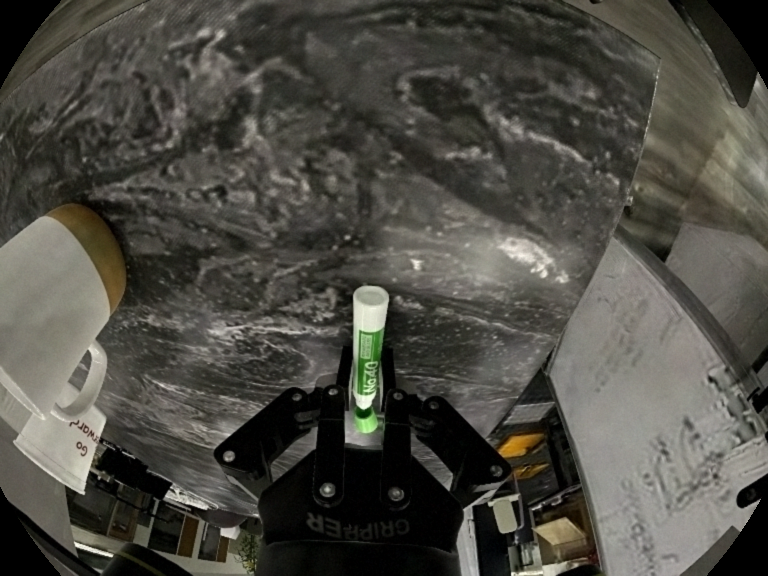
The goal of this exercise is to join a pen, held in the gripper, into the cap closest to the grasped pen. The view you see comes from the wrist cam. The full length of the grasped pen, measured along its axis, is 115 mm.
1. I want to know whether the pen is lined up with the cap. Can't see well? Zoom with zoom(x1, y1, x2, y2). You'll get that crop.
zoom(310, 350, 410, 450)
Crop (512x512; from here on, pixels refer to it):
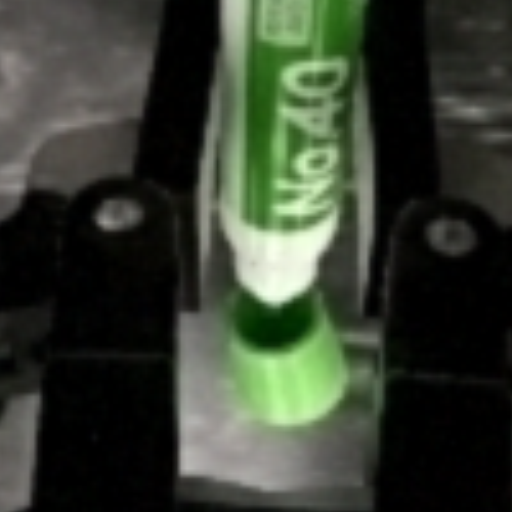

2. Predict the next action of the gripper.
Swing the pen's tail end 8.5° left and 2.2° farther from the camera, pivoting on its leading end. Then push it straight in.

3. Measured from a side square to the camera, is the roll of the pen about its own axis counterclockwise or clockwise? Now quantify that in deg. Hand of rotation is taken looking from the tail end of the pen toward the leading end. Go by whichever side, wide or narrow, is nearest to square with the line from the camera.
Hard to tell from this view: somewhere between 18.0° clockwise and 12.0° counterclockwise. A closer look or another angle would help.

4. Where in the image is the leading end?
(272, 308)

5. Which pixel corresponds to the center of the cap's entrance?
(273, 312)

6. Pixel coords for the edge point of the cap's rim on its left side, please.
(232, 321)

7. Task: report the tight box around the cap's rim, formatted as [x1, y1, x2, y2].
[232, 277, 315, 348]

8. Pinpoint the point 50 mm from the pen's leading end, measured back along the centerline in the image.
(285, 119)

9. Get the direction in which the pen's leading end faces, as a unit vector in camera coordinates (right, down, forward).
[-0.09, 0.80, 0.60]

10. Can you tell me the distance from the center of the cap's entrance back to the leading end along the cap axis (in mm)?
0.5 mm

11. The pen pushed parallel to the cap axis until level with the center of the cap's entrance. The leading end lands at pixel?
(273, 309)
